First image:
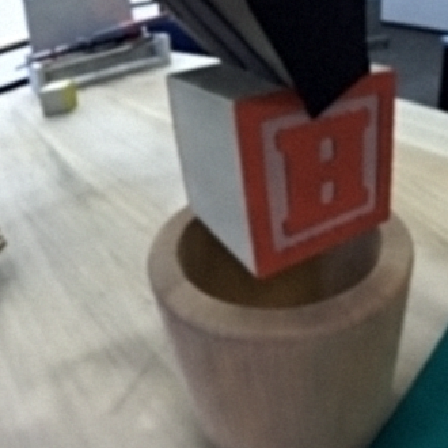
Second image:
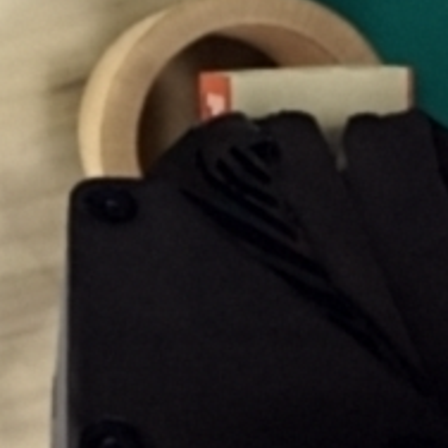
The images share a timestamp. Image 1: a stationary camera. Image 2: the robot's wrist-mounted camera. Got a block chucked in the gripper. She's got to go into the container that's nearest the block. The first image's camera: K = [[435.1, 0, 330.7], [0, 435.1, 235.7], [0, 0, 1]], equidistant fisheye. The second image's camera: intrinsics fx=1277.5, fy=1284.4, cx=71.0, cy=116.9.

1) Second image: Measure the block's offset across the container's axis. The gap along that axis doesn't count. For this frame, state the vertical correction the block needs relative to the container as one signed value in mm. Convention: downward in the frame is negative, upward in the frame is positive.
+1 mm
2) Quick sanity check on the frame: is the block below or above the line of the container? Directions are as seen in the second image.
Below
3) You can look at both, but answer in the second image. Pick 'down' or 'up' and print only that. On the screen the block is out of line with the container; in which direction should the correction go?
up
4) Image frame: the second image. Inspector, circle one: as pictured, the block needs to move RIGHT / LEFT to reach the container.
Left
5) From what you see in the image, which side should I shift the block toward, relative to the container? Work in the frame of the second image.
The left
